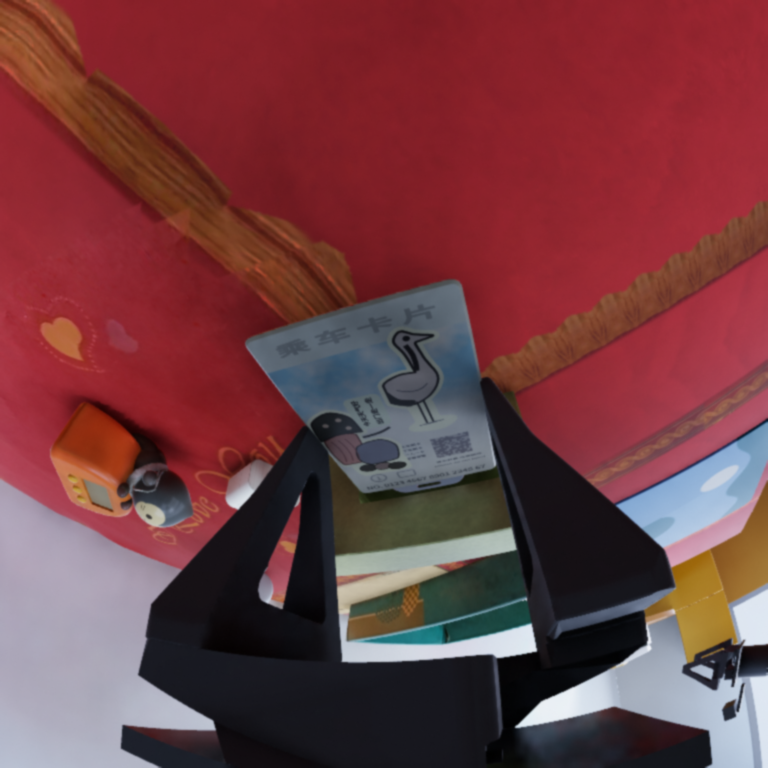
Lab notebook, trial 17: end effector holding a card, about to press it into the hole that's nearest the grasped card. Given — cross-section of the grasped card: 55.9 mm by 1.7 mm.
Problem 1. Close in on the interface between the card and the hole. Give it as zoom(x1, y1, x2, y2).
zoom(280, 250, 600, 570)
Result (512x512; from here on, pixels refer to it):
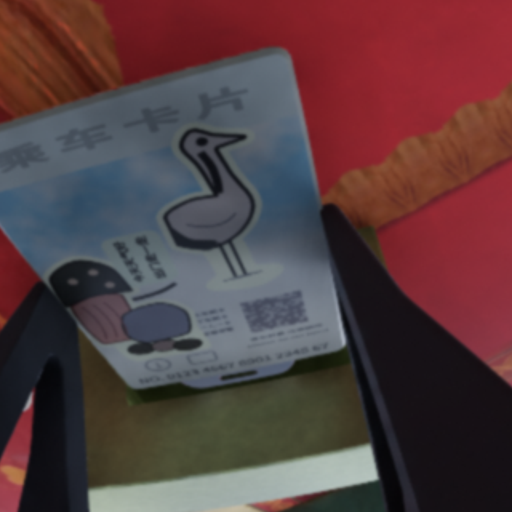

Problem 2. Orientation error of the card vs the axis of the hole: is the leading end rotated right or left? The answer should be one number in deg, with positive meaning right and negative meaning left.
1

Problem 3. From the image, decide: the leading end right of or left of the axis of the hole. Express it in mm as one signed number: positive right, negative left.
0.4

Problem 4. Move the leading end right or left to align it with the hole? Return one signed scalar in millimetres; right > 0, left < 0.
-0.4

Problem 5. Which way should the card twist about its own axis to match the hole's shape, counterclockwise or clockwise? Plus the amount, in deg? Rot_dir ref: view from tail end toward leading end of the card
0°

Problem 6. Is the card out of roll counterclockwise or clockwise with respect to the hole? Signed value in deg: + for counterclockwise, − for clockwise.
0

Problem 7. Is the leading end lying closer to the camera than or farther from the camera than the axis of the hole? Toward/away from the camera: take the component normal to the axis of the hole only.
Closer

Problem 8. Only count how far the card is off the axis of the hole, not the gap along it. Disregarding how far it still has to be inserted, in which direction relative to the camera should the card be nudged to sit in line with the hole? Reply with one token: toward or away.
away

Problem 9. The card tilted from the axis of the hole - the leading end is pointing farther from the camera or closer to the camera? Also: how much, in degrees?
Farther, 2°

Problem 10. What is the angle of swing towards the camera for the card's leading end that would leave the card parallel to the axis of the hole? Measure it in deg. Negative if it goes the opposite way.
2

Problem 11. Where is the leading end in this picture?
[241, 380]

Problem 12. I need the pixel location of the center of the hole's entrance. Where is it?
[237, 374]

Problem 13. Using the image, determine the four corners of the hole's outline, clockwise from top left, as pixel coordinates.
[125, 381], [350, 337], [356, 362], [125, 406]

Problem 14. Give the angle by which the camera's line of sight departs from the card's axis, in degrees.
28°

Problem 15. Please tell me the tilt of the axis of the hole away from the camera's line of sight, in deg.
30°

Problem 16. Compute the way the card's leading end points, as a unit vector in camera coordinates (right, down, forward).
[0.30, 0.63, 0.71]

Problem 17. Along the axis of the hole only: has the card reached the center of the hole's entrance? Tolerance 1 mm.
Yes

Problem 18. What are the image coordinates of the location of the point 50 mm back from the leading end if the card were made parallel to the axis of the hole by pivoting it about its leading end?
[189, 265]

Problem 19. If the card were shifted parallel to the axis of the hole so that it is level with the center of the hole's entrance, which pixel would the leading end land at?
[241, 380]
